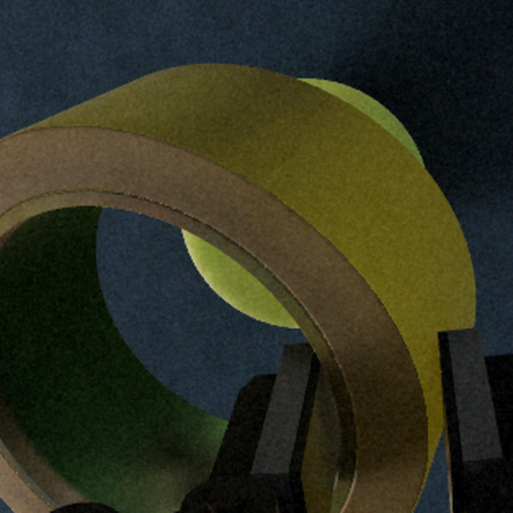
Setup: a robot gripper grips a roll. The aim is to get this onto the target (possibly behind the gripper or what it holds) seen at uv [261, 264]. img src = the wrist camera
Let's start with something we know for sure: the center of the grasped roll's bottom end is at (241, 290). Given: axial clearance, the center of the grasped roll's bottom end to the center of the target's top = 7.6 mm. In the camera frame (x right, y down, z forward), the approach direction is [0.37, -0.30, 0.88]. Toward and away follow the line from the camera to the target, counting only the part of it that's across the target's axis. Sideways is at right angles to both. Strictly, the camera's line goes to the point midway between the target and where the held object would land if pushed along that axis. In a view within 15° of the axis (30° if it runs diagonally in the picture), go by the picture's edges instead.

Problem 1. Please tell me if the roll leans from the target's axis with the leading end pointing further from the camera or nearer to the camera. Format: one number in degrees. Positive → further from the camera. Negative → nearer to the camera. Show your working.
Leading end at (241, 290)
30 mm back along its center line: (181, 355)
If it were straight, that would be at (184, 368)
The difference has a component of 8.7 px nearer to the camera
At about 3.51 px/mm, that's 8.7 / 3.51 = 2.5 mm
Its tail end leans asin(2.5 / 30) = 5° that way, so its leading end points further from the camera
Answer: +5

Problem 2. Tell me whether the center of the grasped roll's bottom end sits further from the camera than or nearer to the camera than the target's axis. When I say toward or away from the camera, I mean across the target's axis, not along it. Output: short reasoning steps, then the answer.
Leading end at (241, 290), target at (261, 264)
Gap along the axis ≈ 7.6 mm
Pushed straight on, it lands at (253, 273)
Its miss has a component of 11.5 px further from the camera
Scale that way ≈ 3.42 px/mm
Offset = 11.5 / 3.42 = 3.4 mm
Answer: further

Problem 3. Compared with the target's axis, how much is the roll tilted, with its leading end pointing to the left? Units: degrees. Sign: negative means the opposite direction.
-4
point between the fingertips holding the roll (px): (386, 406)
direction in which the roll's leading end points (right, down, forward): [0.39, -0.20, 0.90]
